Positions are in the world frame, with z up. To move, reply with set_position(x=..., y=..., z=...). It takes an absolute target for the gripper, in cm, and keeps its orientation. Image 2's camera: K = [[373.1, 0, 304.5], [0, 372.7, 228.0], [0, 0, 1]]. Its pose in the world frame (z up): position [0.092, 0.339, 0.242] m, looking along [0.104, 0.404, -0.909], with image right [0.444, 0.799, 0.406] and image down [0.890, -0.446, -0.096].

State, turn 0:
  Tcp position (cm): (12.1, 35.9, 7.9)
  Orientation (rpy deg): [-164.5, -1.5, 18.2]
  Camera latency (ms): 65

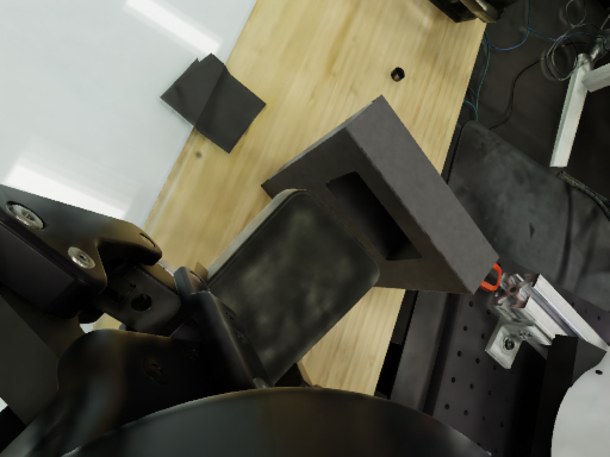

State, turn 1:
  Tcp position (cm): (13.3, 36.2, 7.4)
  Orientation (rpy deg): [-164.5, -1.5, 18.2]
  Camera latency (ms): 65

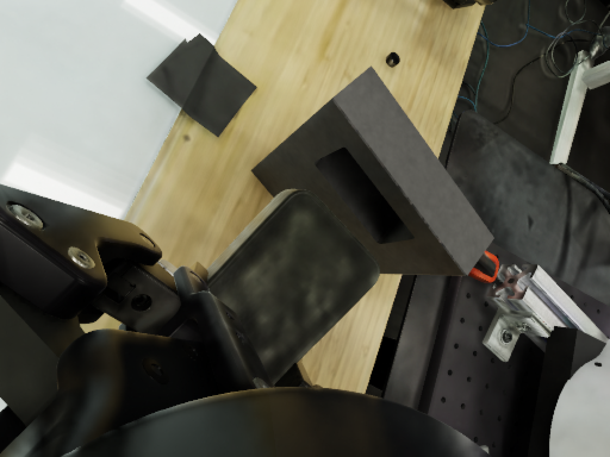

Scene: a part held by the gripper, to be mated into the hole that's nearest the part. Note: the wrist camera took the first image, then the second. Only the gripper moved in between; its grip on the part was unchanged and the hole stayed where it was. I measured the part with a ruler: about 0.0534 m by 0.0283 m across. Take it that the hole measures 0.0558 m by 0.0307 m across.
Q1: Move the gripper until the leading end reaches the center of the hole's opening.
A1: set_position(x=13.0, y=38.5, z=6.4)
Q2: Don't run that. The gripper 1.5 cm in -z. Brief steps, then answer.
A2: Now at (13.3, 36.2, 7.4)
Move by (0.0, 0.0, -1.5)
x: 13.3 + 0.0 = 13.3
y: 36.2 + 0.0 = 36.2
z: 7.4 - 1.5 = 5.9
Answer: set_position(x=13.3, y=36.2, z=5.9)
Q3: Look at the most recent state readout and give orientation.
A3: [-164.5, -1.5, 18.2]
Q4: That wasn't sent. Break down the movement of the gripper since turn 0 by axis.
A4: (1.2, 0.3, -0.5)
